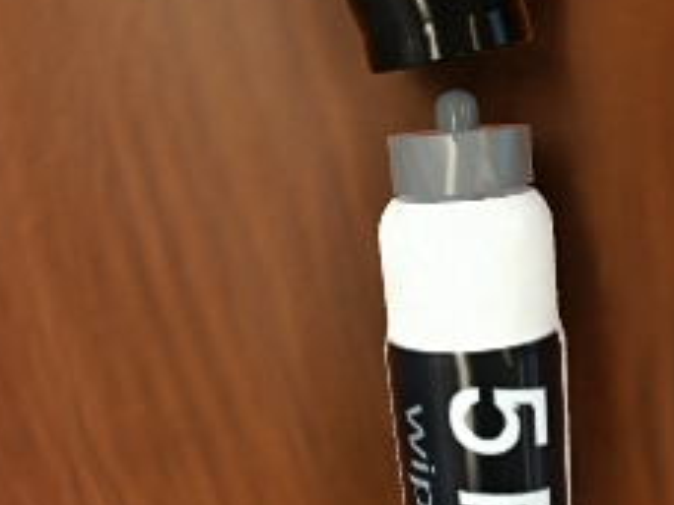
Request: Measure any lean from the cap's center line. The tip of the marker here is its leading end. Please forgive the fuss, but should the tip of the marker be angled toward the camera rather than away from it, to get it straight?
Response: Yes
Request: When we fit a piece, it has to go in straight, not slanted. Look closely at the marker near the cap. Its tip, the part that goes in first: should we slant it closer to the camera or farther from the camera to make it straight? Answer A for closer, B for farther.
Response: A
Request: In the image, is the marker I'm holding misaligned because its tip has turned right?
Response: Yes
